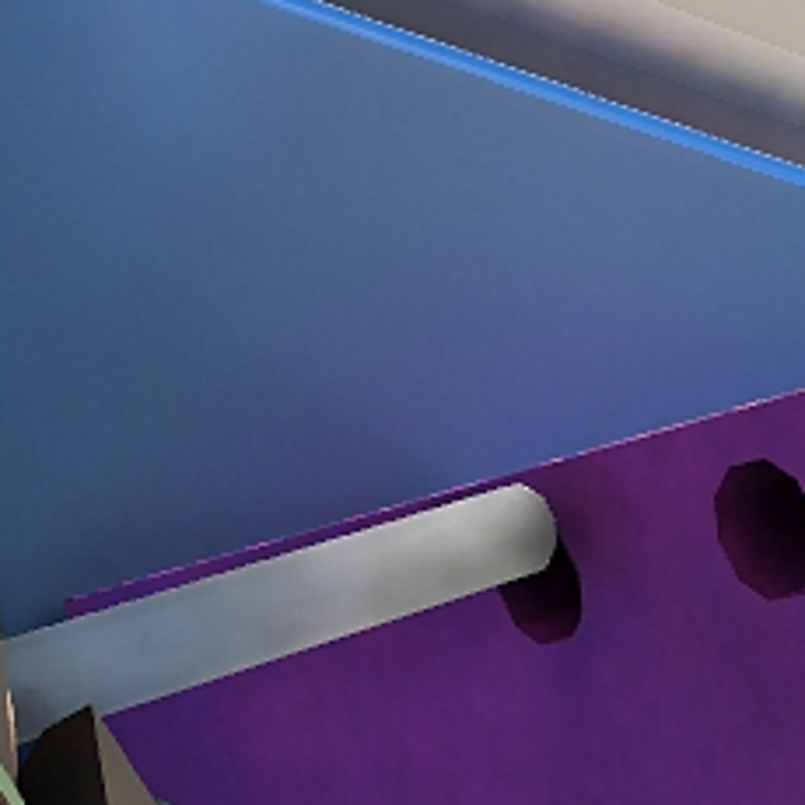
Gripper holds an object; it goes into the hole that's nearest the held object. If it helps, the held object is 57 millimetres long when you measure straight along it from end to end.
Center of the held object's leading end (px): (534, 524)
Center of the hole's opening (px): (538, 582)
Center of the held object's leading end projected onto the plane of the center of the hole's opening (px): (549, 520)
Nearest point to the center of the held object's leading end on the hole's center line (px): (523, 587)

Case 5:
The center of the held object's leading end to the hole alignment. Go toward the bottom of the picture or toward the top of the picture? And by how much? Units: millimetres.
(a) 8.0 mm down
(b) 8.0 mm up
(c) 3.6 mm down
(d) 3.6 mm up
c

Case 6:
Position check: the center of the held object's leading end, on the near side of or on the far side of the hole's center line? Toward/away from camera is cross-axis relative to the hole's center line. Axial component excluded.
Near side

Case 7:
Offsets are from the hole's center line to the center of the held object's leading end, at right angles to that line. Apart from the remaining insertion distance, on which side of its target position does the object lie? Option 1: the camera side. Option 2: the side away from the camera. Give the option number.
1

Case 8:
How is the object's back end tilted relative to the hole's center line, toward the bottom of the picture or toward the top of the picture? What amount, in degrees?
Down, 1°
